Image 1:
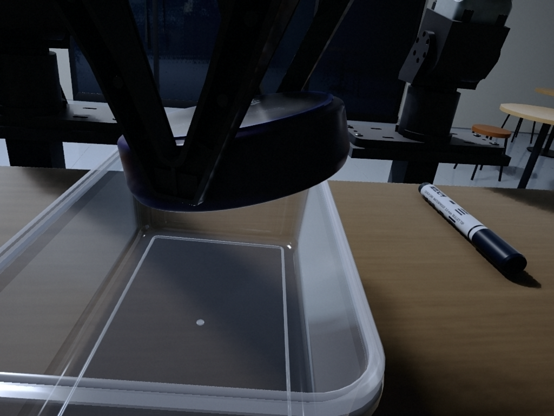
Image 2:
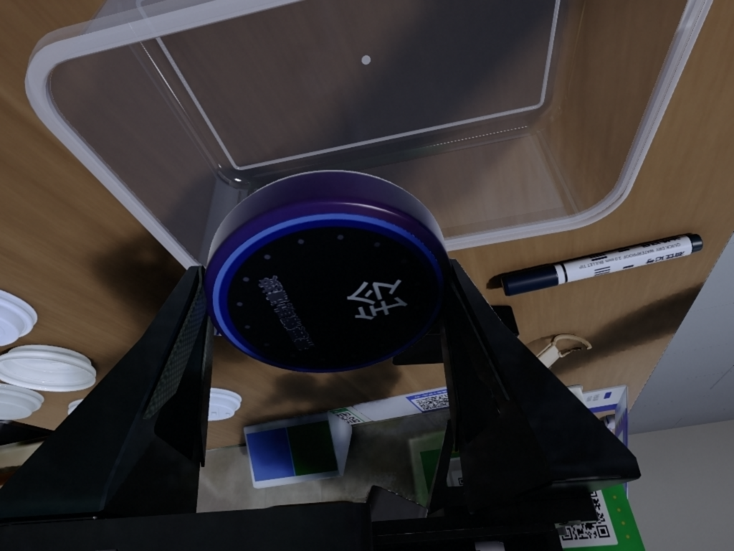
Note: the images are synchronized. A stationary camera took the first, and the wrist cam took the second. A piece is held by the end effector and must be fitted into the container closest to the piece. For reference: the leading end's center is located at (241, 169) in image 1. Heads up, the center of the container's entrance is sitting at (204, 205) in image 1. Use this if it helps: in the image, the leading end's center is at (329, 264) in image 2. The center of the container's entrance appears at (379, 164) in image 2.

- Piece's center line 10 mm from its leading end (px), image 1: (236, 142)
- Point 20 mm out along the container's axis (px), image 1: (205, 163)
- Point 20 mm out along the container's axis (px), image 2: (384, 205)
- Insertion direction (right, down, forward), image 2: [-0.07, -0.83, 0.55]
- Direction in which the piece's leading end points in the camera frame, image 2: [-0.09, -0.66, 0.75]
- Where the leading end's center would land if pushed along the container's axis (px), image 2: (327, 207)
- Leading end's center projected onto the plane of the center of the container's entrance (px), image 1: (236, 235)
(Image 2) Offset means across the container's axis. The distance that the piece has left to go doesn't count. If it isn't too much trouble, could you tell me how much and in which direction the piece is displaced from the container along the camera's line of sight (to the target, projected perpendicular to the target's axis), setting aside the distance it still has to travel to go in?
20 mm away from the camera
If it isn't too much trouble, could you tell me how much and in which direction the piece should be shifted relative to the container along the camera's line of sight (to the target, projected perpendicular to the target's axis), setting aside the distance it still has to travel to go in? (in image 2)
20 mm toward the camera
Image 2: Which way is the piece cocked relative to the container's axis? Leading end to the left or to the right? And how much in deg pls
1 deg left
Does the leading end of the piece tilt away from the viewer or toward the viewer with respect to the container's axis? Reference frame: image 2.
Away
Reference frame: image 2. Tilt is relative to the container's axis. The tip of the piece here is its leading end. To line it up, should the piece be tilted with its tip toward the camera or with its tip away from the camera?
Tilt it 15° with its tip toward the camera.
